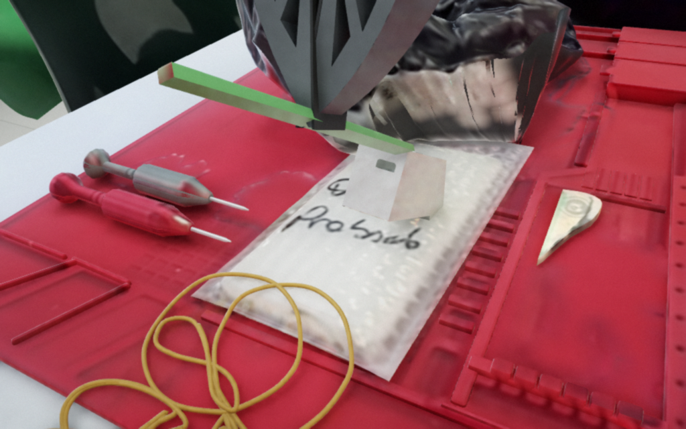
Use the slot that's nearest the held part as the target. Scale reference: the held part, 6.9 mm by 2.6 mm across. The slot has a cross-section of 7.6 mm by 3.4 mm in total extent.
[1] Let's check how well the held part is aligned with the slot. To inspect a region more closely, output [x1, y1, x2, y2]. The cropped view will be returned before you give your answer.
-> [360, 80, 460, 180]
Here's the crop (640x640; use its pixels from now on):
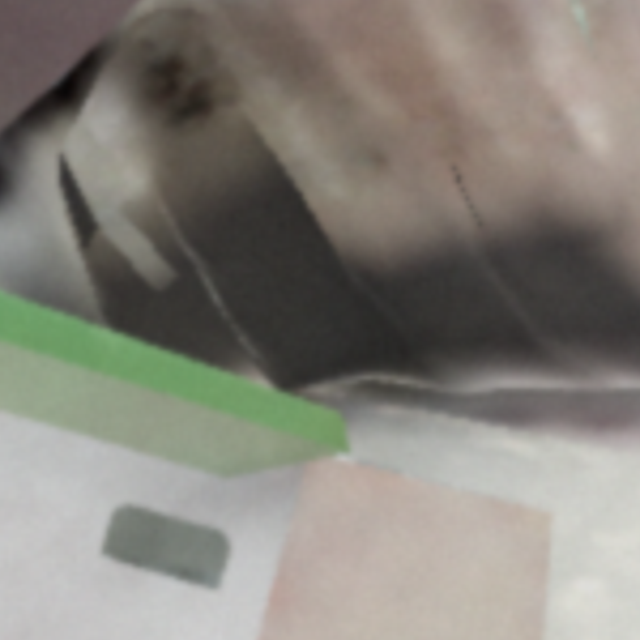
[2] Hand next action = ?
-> Twist the held part 28° clockwise, as seen from its back end. Move the held part 0.72 cm down in the image and 0.66 cm farther from the camera. Then push it straight in.
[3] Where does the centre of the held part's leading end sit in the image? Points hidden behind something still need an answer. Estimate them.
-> (294, 442)
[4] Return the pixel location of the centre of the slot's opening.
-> (166, 545)
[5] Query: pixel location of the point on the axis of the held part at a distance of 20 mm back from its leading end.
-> (184, 407)
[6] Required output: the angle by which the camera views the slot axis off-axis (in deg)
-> 20
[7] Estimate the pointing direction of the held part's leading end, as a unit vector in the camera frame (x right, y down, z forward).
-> [0.39, -0.02, 0.92]
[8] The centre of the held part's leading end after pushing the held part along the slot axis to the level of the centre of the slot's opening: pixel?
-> (299, 444)
